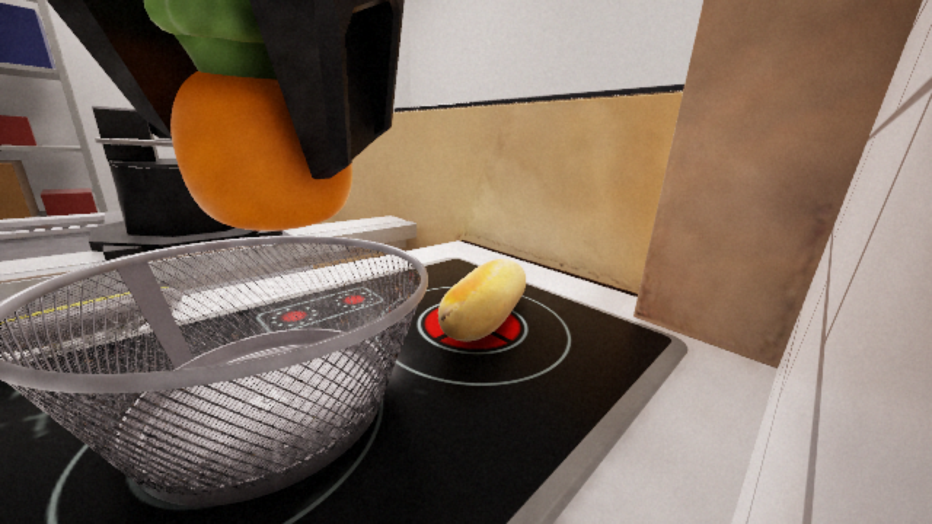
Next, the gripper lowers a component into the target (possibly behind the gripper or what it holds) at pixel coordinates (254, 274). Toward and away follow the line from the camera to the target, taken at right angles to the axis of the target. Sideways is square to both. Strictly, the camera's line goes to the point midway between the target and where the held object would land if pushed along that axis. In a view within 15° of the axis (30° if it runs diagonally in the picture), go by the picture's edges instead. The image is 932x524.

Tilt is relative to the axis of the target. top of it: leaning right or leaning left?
left

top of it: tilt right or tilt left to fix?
right

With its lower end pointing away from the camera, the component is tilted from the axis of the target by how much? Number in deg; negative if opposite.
10

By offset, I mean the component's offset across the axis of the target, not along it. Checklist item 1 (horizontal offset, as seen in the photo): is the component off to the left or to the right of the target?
Right

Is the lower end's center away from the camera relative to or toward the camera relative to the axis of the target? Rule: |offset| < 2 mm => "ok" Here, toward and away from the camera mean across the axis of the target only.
Toward

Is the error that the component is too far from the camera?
No
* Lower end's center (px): [282, 212]
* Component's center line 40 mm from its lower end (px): [253, 49]
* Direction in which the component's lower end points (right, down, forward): [-0.09, 0.87, 0.48]
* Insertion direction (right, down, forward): [-0.04, 0.95, 0.32]

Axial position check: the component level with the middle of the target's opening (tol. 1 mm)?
No
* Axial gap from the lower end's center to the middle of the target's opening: 27.1 mm
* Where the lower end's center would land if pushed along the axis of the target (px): [293, 297]
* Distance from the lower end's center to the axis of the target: 28.8 mm
